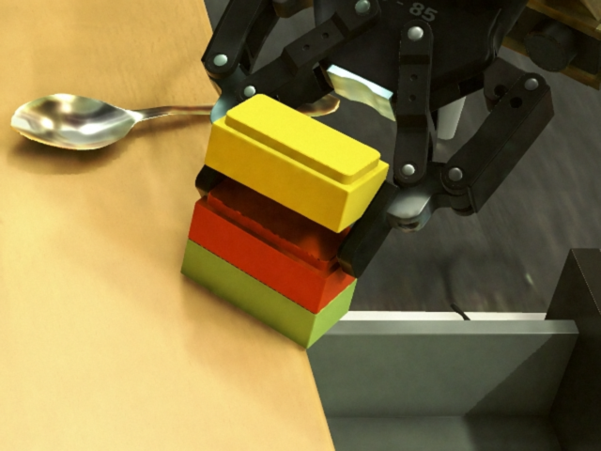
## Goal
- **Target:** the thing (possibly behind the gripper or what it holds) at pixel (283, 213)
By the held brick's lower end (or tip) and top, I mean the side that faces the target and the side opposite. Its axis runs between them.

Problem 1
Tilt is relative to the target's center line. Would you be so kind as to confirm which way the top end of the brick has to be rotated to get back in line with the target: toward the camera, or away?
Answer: Toward
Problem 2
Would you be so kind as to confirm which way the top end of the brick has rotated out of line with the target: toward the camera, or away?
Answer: Away
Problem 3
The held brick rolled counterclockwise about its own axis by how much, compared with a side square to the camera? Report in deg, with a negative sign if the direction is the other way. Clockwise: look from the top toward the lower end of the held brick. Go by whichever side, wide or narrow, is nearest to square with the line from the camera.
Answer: -25
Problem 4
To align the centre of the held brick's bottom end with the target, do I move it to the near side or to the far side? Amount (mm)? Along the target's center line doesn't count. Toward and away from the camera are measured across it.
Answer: Near side, 0.2 mm
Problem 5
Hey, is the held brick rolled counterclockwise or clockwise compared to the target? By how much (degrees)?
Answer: 0°
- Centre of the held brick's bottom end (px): (291, 184)
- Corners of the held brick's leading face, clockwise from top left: (202, 163), (246, 138), (378, 205), (338, 234)
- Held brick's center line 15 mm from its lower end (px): (298, 152)
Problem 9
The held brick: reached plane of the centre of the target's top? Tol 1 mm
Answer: No
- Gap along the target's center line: 14.7 mm
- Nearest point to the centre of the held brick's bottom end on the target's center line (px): (290, 184)
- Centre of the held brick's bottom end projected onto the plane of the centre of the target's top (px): (283, 212)
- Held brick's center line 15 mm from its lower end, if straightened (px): (298, 155)
